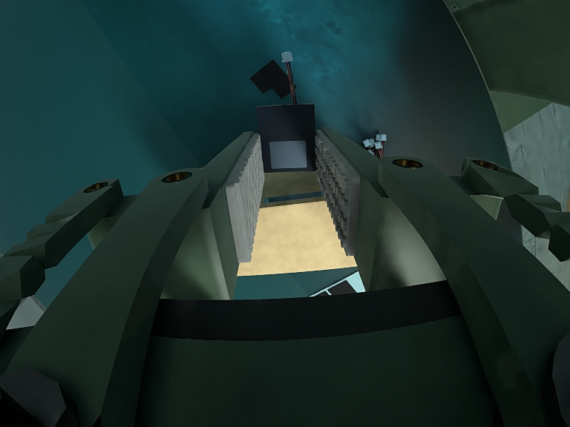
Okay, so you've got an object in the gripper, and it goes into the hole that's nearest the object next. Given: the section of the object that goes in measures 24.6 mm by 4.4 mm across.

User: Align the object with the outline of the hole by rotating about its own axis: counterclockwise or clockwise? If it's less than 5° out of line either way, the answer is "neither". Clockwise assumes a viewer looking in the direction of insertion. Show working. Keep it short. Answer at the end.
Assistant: Across its leading end, its midline runs from (263,171) to (316,169)
Matched to the hole, that would run from (263,171) to (316,169)
So it's rolled about 0°
Answer: neither
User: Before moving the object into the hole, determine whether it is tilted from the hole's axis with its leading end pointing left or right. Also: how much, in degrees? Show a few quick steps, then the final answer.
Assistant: Leading end at (289,170)
50 mm back along its center line: (282,60)
If it were straight, that would be at (270,62)
The difference has a component of 11.8 px right
At about 2.39 px/mm, that's 11.8 / 2.39 = 4.9 mm
Its rear end leans asin(4.9 / 50) = 6° that way, so its leading end points left
Answer: Left, 6°
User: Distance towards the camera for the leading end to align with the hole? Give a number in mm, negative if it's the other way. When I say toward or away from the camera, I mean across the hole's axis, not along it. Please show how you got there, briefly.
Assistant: Leading end at (289,170), hole at (294,197)
Gap along the axis ≈ 12.5 mm
Pushed straight in, it lands at (293,194)
Its miss has a component of 2.3 px farther from the camera
Scale that way ≈ 0.81 px/mm
Offset = 2.3 / 0.81 = 2.8 mm
Answer: 2.8
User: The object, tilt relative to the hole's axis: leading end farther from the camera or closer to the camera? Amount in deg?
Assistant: Farther, 4°
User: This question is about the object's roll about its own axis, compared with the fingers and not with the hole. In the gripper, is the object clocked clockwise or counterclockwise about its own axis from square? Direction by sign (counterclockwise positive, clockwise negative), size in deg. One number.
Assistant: -5
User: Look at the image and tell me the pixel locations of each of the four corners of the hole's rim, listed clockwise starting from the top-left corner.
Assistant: (267,197), (321,191), (321,196), (266,202)
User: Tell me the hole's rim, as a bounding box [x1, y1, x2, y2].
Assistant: [266, 191, 321, 202]
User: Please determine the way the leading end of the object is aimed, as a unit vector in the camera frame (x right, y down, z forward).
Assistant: [0.06, 0.87, 0.50]
